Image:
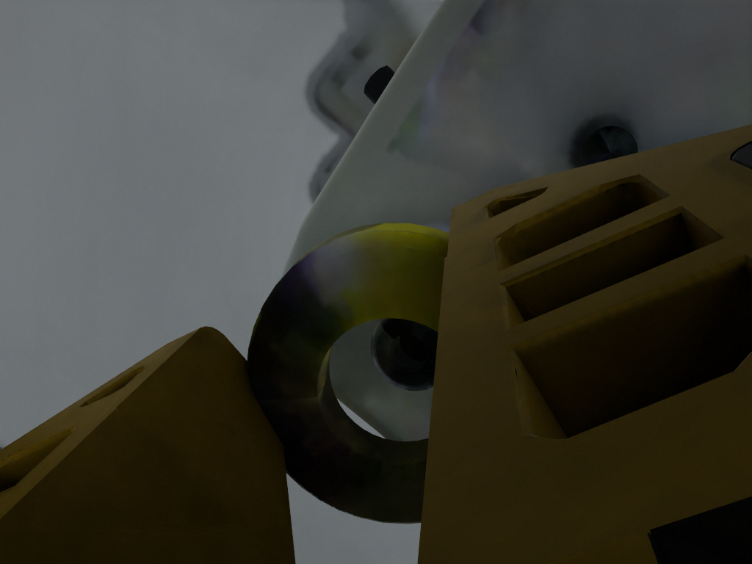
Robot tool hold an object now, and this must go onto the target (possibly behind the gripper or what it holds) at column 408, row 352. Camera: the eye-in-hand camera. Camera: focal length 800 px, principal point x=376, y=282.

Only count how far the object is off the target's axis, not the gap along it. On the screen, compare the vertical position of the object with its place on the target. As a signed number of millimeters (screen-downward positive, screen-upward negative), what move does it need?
+1.6 mm
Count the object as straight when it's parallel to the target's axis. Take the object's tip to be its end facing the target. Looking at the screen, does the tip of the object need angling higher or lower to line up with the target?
Lower
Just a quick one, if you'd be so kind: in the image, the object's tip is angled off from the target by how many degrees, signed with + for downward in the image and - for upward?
-8.9°
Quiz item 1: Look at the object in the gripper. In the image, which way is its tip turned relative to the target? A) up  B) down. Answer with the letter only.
A
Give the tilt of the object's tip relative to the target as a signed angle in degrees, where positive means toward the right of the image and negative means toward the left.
-4.9°
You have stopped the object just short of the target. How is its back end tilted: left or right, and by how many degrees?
Right, 4.9°
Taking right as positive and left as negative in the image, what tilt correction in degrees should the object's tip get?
4.9°
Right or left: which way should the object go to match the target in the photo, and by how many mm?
Left, 1.6 mm
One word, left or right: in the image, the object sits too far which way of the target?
right
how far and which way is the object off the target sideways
1.6 mm right
